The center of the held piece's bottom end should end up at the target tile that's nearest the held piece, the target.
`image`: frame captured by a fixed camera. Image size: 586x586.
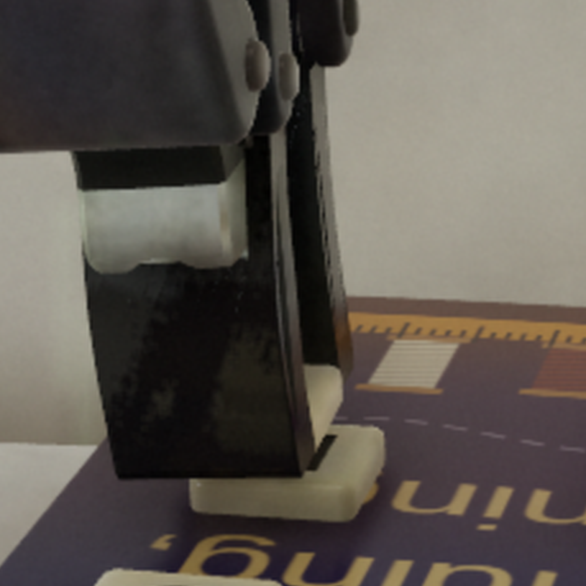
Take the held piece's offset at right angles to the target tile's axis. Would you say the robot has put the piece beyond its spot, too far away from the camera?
Yes
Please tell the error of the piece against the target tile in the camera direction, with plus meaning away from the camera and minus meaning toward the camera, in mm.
+2 mm
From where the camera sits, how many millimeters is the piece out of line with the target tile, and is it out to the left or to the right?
5 mm, to the left
